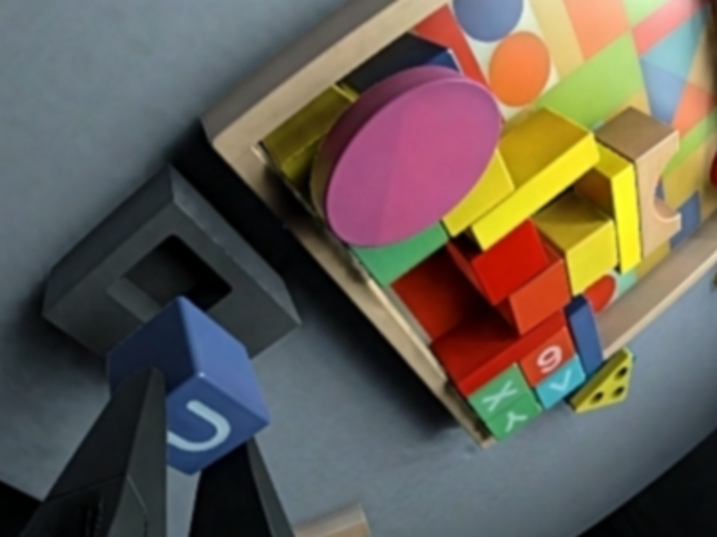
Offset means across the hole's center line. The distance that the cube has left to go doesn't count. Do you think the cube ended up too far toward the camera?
No
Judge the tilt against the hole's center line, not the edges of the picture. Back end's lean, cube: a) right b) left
a
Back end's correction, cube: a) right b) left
b
